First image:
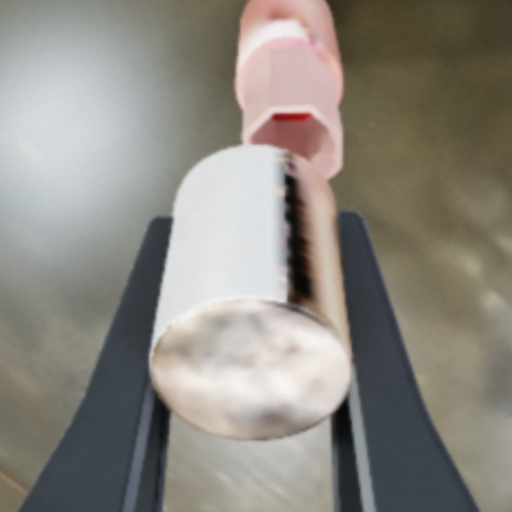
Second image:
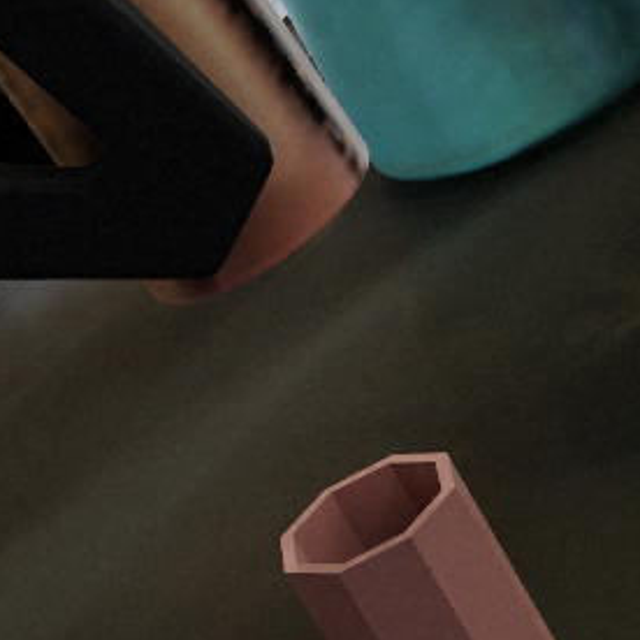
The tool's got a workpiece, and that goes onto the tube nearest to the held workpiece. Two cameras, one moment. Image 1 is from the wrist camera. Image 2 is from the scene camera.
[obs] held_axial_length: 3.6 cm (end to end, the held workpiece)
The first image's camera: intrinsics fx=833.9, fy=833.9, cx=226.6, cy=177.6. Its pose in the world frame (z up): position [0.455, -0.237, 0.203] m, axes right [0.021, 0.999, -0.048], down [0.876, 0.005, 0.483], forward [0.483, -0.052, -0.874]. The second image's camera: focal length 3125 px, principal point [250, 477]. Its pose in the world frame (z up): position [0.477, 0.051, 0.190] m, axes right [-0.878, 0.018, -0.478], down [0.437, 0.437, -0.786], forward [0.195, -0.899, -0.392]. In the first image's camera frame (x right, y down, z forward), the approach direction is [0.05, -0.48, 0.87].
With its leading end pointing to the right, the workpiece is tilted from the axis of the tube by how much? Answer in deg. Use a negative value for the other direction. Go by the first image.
-0.2

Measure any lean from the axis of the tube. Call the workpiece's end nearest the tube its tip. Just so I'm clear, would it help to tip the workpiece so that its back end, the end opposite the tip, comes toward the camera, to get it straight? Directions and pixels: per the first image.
Yes

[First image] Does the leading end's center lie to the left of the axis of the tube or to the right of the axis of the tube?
Left

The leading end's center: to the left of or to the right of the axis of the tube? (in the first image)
Left

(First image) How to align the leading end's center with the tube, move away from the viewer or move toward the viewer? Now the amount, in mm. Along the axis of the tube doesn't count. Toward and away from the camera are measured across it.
Away, 5 mm

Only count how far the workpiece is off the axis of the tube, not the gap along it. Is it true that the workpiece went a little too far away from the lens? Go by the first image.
No
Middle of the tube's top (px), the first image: [292, 151]
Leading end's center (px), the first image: [254, 211]
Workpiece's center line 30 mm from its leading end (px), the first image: [251, 343]
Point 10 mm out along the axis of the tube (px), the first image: [293, 175]
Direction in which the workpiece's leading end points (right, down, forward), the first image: [0.04, -0.55, 0.83]
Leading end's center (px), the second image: [261, 224]
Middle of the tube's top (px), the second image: [366, 512]
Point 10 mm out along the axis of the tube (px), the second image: [319, 434]
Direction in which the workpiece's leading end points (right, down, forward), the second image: [0.55, 0.75, 0.38]
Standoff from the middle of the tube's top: 30 mm
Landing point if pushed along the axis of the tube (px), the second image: [401, 464]
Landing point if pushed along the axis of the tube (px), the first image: [257, 130]
